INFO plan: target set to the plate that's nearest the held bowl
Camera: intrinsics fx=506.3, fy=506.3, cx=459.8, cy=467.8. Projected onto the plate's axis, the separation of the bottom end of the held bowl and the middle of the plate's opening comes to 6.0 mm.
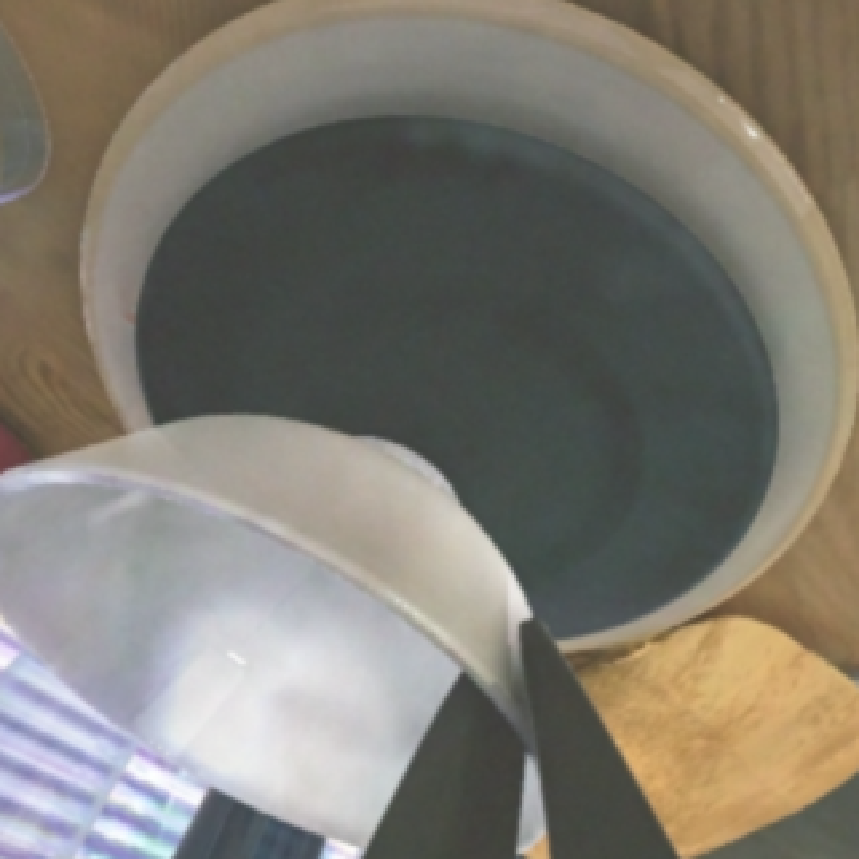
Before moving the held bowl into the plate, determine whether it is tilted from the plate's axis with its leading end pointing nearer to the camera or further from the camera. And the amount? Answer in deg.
3° further
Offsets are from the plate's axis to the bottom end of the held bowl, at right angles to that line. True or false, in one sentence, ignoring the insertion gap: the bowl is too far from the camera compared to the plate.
True, it is too far from the camera.
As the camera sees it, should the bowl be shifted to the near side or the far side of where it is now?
the near side
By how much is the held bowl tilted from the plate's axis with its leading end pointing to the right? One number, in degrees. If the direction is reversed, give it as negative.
7
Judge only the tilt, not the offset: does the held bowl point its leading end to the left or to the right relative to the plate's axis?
Right
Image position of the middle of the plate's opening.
(438, 486)
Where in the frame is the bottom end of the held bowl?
(383, 506)
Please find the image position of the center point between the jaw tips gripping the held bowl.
(515, 655)
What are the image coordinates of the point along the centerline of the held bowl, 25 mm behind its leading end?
(353, 553)
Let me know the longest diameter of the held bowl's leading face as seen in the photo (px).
170
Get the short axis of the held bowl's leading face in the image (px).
114
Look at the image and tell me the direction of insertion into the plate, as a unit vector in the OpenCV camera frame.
[0.20, -0.65, 0.73]
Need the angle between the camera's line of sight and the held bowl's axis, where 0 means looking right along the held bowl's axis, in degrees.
48
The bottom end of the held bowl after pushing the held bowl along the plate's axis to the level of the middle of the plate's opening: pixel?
(388, 495)
